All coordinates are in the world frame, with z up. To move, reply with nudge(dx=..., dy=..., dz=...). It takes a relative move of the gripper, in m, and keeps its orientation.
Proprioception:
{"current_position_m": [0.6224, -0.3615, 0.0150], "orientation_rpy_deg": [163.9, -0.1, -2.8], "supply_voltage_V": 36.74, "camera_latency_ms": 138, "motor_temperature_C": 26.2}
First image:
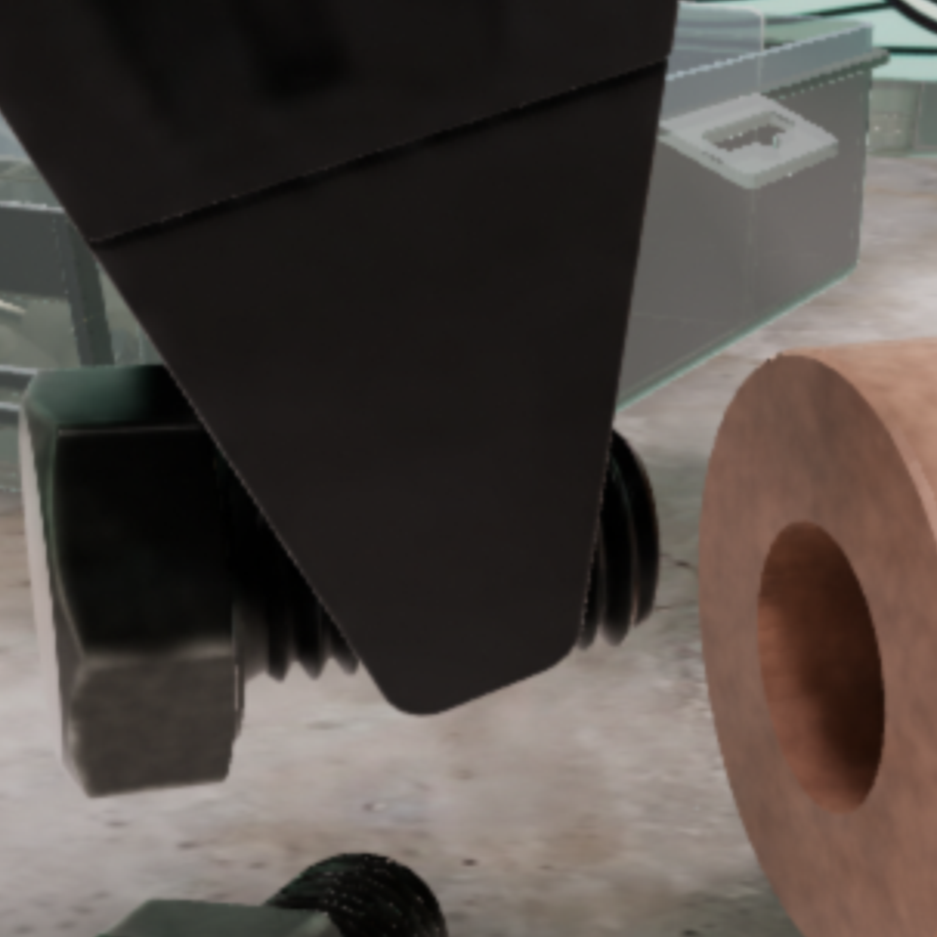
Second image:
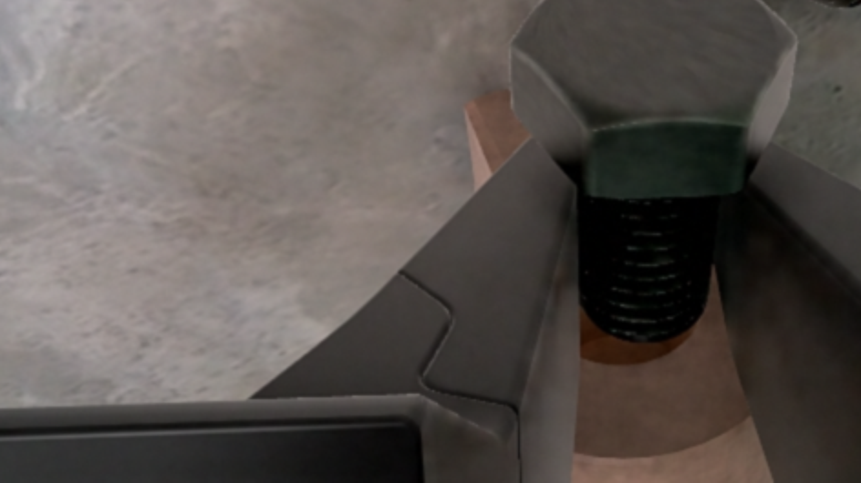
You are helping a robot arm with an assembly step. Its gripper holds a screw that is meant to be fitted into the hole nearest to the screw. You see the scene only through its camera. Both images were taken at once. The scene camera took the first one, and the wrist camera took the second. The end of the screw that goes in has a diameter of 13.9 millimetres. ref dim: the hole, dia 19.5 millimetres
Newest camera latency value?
138 ms

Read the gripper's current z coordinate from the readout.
0.0150 m
